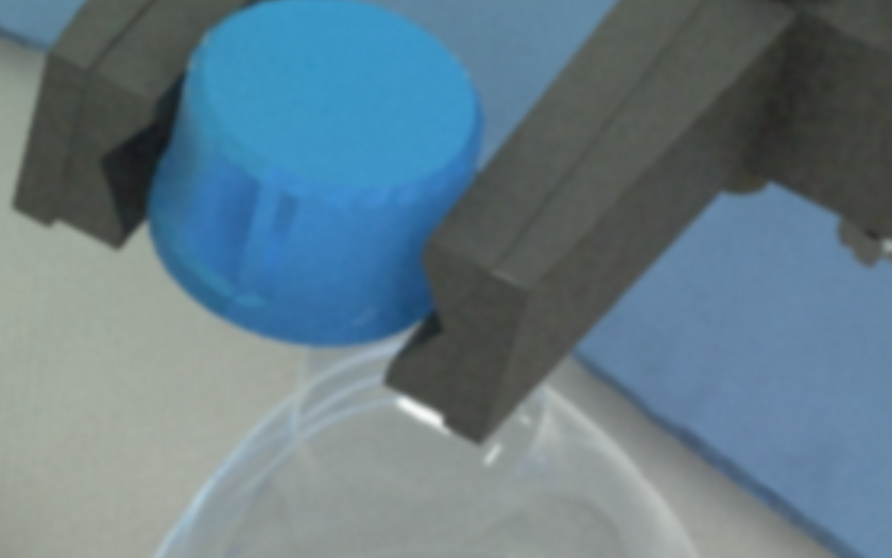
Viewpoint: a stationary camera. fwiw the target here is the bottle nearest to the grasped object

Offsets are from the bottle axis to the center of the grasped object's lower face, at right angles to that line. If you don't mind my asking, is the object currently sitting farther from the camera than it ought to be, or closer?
farther

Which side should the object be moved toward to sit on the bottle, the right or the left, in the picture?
right

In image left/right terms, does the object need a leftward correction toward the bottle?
No

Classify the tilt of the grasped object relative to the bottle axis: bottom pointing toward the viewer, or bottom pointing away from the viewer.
toward

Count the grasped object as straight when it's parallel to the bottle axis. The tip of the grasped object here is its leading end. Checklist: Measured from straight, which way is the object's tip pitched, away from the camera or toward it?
The tip is pitched 14.7° toward the camera.

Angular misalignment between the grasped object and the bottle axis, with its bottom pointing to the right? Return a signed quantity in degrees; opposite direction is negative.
-12.4

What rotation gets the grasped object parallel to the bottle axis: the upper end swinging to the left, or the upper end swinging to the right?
left
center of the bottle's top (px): (420, 389)
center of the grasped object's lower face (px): (302, 234)
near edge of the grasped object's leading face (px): (313, 346)
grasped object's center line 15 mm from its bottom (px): (329, 130)
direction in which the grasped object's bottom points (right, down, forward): [-0.23, 0.69, 0.69]
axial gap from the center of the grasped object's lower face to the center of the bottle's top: 9 mm
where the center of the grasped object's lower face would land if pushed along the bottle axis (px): (304, 275)
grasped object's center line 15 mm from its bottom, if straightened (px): (298, 158)
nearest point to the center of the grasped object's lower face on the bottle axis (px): (419, 348)
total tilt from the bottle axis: 19.1 deg
